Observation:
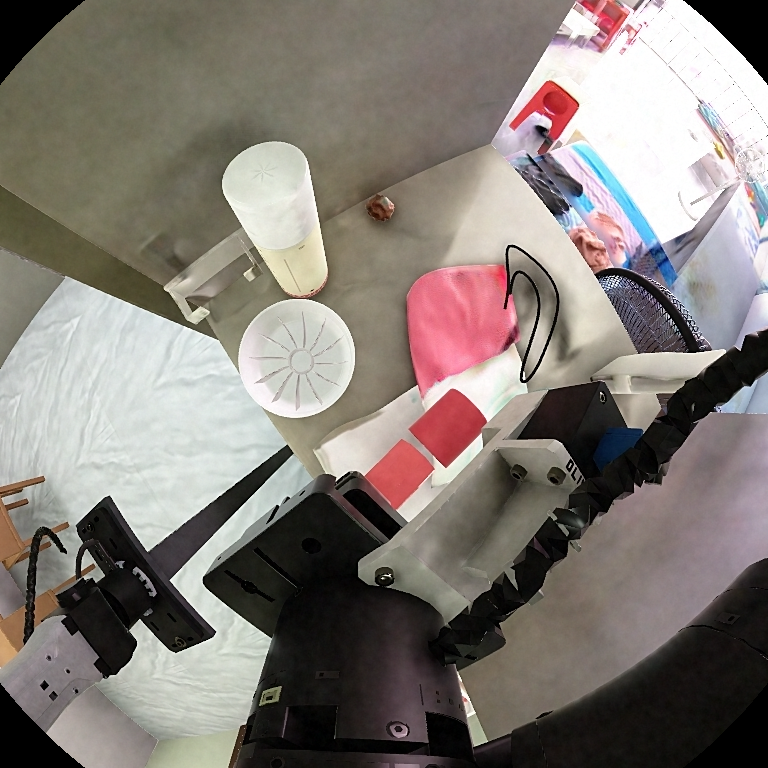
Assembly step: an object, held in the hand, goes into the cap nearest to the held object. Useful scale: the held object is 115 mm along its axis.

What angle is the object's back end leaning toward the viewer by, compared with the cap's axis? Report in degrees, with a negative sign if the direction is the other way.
11
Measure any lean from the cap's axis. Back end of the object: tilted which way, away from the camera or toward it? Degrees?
Toward the camera, 11°
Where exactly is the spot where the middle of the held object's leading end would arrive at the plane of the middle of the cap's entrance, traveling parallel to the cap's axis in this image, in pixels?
(426, 447)
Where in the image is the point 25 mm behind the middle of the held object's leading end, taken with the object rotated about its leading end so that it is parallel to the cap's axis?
(387, 484)
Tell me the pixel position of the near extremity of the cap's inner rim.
(427, 448)
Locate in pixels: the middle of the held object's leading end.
(417, 455)
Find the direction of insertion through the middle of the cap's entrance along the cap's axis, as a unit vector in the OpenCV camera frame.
[0.72, -0.69, 0.05]
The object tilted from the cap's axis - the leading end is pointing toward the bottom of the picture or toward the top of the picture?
Up
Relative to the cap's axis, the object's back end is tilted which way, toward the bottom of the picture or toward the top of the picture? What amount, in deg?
Down, 3°
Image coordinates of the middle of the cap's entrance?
(426, 448)
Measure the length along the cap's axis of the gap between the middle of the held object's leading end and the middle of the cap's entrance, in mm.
6.7 mm
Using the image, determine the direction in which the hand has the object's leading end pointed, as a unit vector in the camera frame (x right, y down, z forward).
[0.70, -0.67, 0.24]
